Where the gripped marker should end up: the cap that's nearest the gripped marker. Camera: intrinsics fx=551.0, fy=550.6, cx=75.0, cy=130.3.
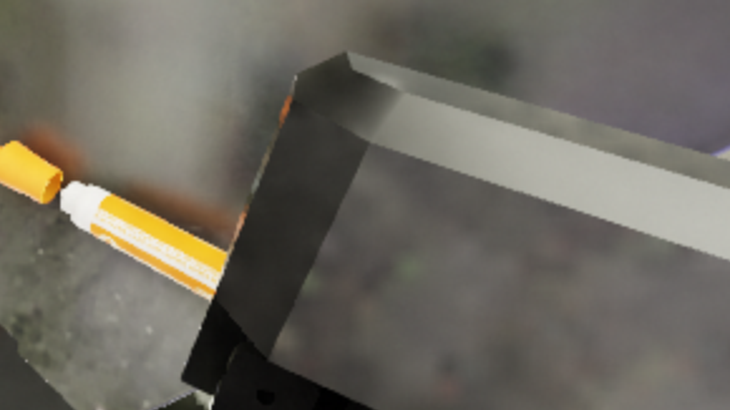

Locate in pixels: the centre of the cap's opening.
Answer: (52, 187)

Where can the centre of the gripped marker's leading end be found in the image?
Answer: (61, 191)

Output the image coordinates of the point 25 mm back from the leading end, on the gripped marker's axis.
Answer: (114, 220)

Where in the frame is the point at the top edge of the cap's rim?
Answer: (60, 172)

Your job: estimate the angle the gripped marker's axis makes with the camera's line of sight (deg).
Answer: 65°

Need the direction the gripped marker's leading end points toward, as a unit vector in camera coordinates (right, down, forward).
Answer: [-0.81, -0.38, 0.45]

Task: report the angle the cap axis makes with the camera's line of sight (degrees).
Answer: 69°

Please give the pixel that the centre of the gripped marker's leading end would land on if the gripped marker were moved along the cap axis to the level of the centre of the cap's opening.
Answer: (52, 186)

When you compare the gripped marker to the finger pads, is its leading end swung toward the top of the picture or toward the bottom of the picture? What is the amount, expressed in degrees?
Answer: 0°

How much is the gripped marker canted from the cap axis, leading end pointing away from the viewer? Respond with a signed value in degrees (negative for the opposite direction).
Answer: 6

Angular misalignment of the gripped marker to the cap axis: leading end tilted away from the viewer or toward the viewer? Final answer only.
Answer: Away
